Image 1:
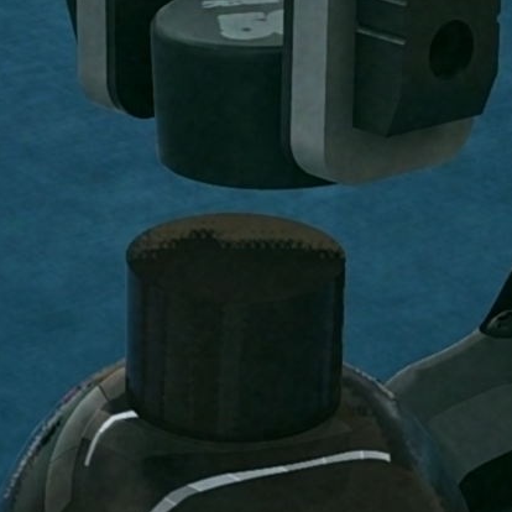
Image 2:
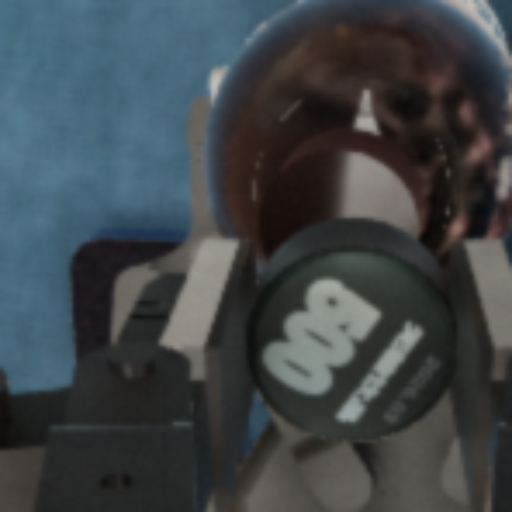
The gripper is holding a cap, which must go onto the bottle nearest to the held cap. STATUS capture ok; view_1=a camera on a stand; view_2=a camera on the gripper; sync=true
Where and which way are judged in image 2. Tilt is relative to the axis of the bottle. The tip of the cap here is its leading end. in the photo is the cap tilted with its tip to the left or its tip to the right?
left

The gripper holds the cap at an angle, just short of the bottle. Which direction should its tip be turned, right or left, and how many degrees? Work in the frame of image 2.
Right, 4.9 degrees

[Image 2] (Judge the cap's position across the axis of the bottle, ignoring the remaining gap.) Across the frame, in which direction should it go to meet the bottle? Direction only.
left

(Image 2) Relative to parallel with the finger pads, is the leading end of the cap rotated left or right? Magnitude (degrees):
Left, 0.1°

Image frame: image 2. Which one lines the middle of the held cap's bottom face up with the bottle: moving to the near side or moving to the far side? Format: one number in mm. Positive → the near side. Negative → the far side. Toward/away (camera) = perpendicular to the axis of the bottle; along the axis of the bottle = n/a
8

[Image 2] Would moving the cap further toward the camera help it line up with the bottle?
Yes
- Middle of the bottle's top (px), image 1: (235, 255)
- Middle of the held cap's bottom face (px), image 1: (283, 148)
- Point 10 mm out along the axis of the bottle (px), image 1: (236, 171)
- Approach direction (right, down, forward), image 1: [0.01, 0.90, 0.43]
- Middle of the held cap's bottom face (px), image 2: (352, 310)
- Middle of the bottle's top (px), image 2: (337, 228)
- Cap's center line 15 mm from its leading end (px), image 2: (351, 349)
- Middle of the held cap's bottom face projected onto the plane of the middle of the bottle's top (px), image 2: (358, 290)
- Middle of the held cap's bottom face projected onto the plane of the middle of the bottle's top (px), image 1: (282, 223)

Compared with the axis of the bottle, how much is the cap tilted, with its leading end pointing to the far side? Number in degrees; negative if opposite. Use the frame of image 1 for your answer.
-4.1

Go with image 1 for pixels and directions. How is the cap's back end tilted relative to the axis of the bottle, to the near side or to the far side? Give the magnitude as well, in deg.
Far side, 4.1°
